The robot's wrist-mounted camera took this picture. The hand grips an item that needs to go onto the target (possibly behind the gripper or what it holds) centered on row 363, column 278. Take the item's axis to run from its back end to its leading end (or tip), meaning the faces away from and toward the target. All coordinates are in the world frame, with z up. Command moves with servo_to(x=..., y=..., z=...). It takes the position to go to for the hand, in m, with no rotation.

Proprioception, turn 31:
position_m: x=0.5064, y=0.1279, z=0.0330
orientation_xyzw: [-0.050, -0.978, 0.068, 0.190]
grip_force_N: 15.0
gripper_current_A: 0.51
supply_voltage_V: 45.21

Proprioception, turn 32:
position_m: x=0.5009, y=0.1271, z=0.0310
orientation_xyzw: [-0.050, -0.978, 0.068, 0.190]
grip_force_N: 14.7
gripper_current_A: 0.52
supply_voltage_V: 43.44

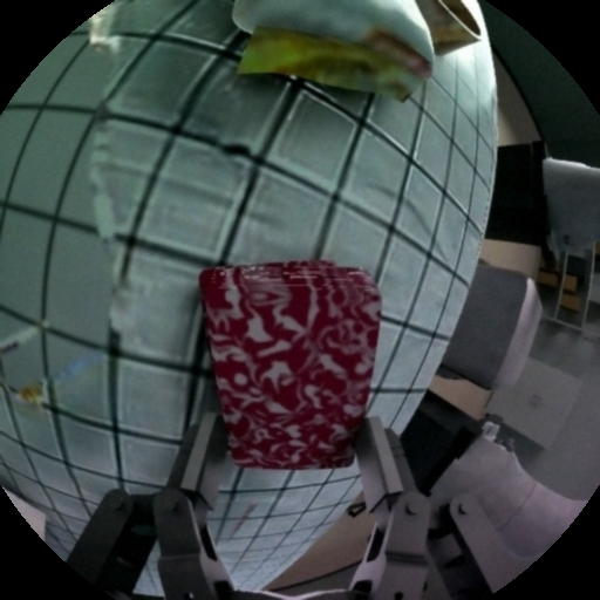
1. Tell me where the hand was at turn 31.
x=0.5064, y=0.1279, z=0.0330
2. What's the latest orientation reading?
[-0.050, -0.978, 0.068, 0.190]
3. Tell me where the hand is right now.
x=0.5009, y=0.1271, z=0.0310
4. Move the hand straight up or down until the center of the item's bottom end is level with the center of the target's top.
servo_to(x=0.5009, y=0.1271, z=0.0169)
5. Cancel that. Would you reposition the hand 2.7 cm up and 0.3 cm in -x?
servo_to(x=0.4979, y=0.1271, z=0.0580)
